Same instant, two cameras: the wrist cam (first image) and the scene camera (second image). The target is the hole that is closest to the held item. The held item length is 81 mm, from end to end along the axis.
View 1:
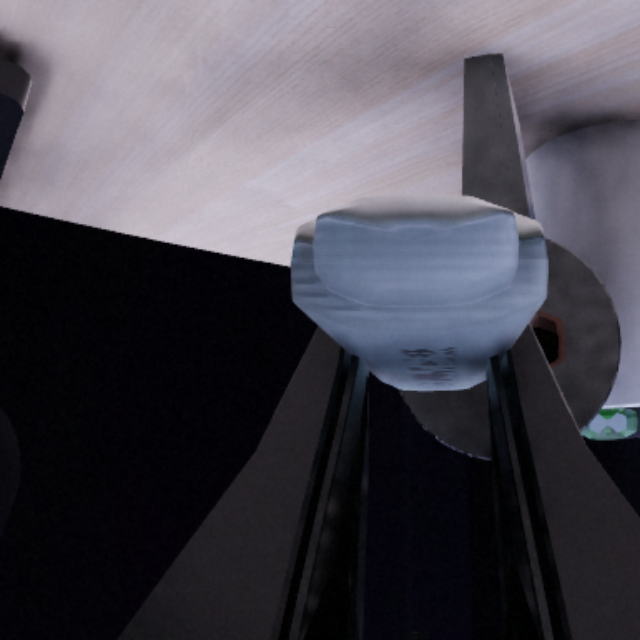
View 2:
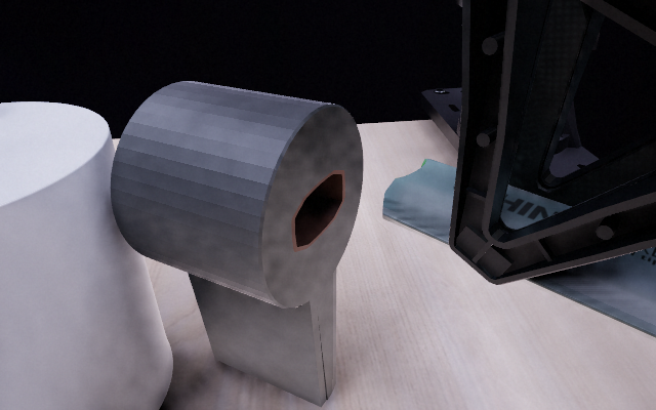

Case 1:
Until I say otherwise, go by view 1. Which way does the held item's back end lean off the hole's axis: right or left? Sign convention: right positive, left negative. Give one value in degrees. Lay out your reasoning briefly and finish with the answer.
Leading end at [433, 360]
50 mm back along its center line: [426, 311]
If it were straight, that would be at [351, 327]
The difference has a component of 72.3 px right
At about 7.07 px/mm, that's 72.3 / 7.07 = 10.2 mm
Its back end leans asin(10.2 / 50) = 12° that way, so its leading end points left
So: 12
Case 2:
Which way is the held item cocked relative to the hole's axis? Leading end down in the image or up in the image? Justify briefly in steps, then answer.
Leading end at [433, 360]
50 mm back along its center line: [426, 311]
If it were straight, that would be at [351, 327]
The difference has a component of 15.2 px up in the image
At about 7.3 px/mm, that's 15.2 / 7.3 = 2.1 mm
Its back end leans asin(2.1 / 50) = 2° that way, so its leading end points down in the image
So: Down
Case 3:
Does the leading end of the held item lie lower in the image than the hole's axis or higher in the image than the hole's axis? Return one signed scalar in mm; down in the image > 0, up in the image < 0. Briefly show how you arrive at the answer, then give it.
Leading end at [433, 360], hole at [503, 343]
Gap along the axis ≈ 20.1 mm
Pushed straight in, it lands at [452, 367]
Its miss has a component of 22.6 px down in the image
Scale that way ≈ 4.14 px/mm
Offset = 22.6 / 4.14 = 5.5 mm
So: 5.5
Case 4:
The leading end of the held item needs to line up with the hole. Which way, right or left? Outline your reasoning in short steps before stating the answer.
Leading end at [433, 360], hole at [503, 343]
Gap along the axis ≈ 20.1 mm
Pushed straight in, it lands at [452, 367]
Its miss has a component of 50.8 px left
Scale that way ≈ 4.14 px/mm
Offset = 50.8 / 4.14 = 12.3 mm
So: Right
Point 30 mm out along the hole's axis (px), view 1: [484, 326]
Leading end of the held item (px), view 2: [408, 187]
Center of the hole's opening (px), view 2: [320, 208]
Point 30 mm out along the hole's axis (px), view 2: [427, 237]
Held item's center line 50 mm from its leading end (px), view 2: [609, 266]
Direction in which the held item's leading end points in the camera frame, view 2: [-0.76, -0.35, 0.54]
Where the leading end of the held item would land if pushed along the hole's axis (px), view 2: [341, 172]
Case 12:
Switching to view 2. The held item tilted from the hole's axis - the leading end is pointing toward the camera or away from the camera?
Away
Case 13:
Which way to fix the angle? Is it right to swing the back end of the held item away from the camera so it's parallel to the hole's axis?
Yes
